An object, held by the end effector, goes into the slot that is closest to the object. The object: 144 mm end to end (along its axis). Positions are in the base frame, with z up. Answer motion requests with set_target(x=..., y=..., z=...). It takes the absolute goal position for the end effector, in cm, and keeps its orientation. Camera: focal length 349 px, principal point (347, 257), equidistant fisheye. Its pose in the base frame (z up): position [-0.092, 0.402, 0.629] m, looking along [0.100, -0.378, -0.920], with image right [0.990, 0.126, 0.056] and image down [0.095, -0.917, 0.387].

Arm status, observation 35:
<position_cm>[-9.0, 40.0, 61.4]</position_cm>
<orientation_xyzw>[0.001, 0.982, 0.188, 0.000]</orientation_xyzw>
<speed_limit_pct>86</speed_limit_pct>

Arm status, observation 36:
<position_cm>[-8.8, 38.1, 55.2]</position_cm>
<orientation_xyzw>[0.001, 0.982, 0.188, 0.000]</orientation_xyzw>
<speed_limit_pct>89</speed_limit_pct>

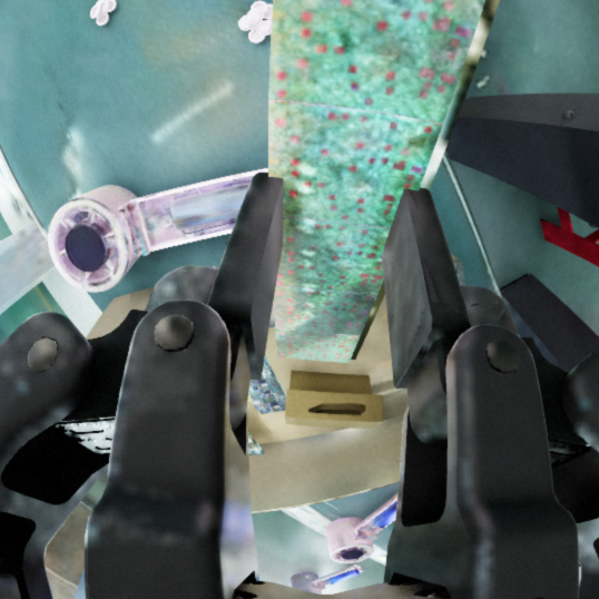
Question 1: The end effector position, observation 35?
[-9.0, 40.0, 61.4]
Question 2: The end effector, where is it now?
[-8.8, 38.1, 55.2]
